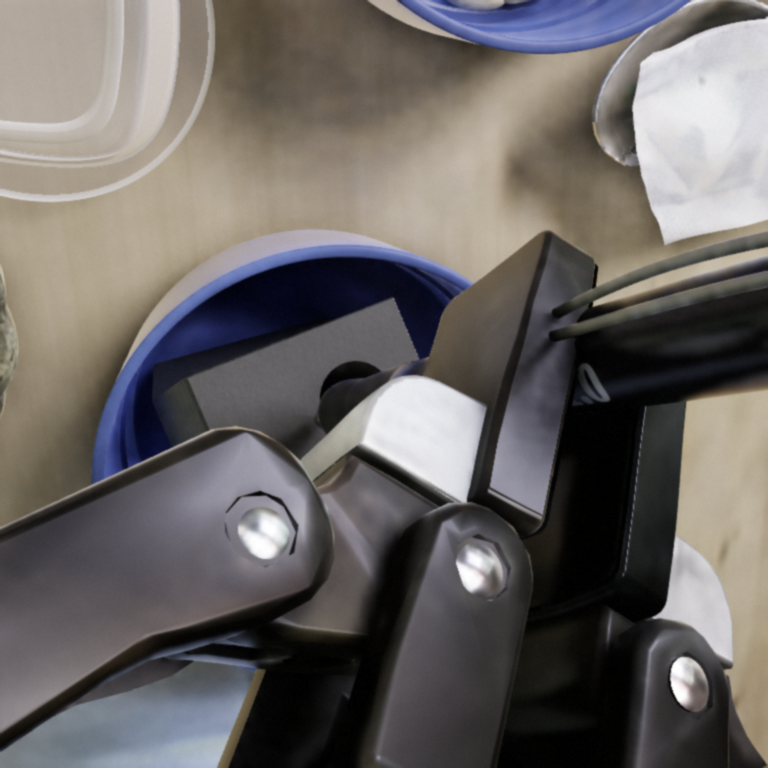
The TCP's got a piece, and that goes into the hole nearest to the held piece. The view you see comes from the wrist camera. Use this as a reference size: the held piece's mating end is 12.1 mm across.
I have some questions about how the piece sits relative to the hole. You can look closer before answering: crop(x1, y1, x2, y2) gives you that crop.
crop(160, 280, 460, 580)
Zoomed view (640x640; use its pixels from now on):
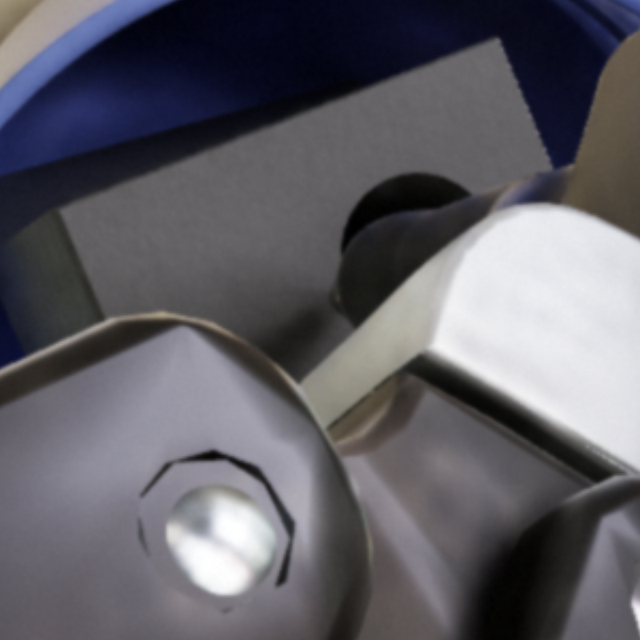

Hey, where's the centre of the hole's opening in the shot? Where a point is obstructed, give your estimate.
(422, 258)

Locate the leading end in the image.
(342, 296)

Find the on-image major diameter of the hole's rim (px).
174 px

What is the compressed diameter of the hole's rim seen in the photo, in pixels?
159 px

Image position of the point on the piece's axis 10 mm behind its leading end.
(379, 289)

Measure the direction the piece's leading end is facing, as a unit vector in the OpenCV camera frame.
[-0.39, 0.11, 0.91]

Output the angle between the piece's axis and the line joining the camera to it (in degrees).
20°

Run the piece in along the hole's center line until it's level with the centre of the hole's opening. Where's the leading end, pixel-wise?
(333, 299)

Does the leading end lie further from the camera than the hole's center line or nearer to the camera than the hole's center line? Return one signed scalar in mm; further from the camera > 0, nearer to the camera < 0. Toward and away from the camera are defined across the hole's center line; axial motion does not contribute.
-10.2

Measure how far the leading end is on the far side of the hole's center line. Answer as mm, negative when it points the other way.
-10.2

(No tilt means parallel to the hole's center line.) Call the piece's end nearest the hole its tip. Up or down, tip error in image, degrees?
Up 2°

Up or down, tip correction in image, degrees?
Down 2°

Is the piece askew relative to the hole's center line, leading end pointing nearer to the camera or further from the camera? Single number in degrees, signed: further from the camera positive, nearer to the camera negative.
1

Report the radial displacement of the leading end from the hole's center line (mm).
10.3 mm
